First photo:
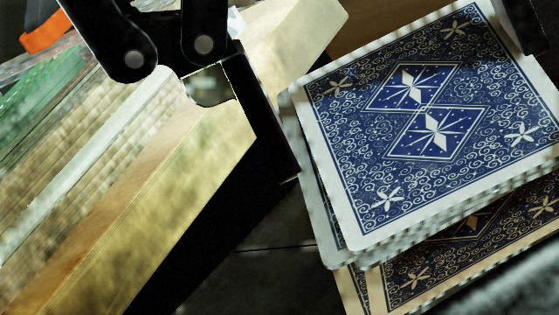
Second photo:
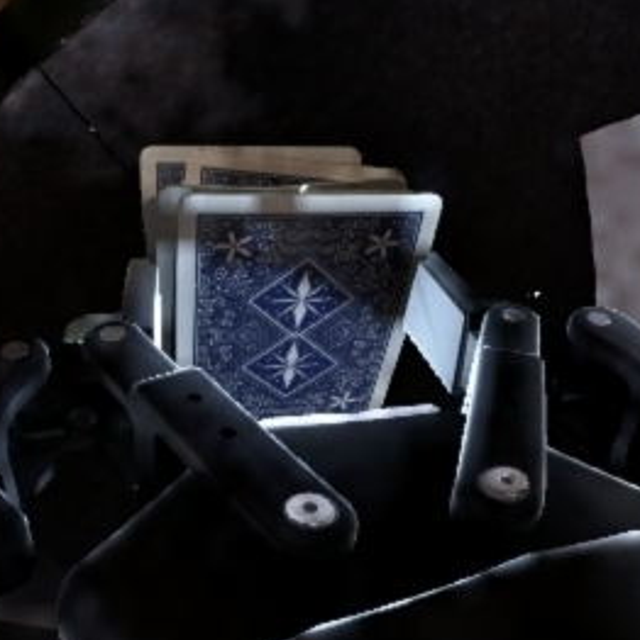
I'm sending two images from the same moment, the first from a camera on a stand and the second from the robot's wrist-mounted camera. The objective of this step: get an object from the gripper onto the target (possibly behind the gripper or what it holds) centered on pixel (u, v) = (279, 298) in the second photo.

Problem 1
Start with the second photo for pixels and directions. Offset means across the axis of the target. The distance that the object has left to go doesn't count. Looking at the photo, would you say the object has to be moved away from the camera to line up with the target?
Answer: Yes
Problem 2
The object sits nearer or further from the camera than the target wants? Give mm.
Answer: Nearer, 4 mm.
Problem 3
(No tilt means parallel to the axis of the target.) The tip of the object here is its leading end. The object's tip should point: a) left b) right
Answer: b
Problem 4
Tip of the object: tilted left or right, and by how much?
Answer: Left by 4°
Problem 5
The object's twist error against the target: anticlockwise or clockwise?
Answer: The twist error is anticlockwise.
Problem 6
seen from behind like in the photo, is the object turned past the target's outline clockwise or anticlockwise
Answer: anticlockwise
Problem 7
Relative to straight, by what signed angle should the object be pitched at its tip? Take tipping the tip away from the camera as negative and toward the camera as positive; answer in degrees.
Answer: -14°
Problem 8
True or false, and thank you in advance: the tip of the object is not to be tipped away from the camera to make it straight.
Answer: False
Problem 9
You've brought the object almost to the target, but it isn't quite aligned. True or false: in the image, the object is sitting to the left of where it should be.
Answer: True
